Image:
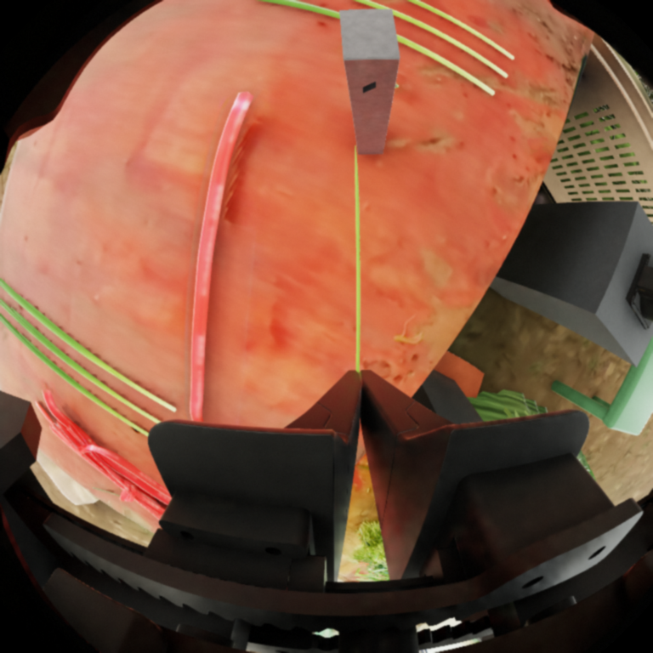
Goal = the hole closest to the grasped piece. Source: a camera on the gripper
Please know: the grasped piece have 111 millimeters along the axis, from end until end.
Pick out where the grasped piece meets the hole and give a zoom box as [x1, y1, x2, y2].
[260, 60, 450, 250]
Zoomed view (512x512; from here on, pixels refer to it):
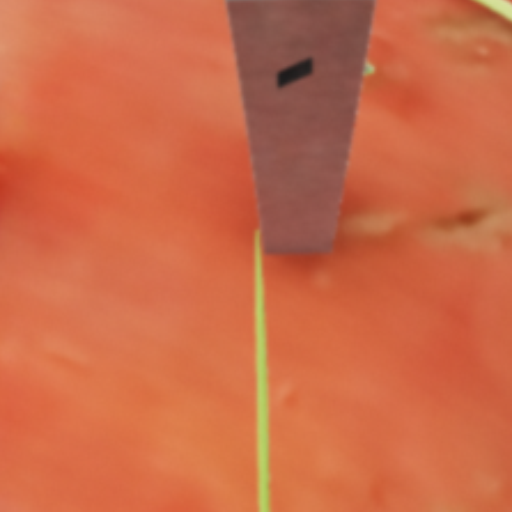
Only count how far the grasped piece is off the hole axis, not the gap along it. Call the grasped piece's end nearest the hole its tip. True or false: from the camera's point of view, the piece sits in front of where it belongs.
False
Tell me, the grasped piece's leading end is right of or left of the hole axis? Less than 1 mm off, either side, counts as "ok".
Left
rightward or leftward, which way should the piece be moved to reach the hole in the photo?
rightward
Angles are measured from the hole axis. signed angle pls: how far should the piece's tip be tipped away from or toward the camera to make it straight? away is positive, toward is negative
-8°
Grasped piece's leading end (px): [257, 229]
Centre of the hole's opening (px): [294, 73]
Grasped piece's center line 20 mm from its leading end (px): [261, 368]
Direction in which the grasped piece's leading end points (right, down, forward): [-0.01, -0.98, -0.18]
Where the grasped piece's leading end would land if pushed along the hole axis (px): [248, 86]
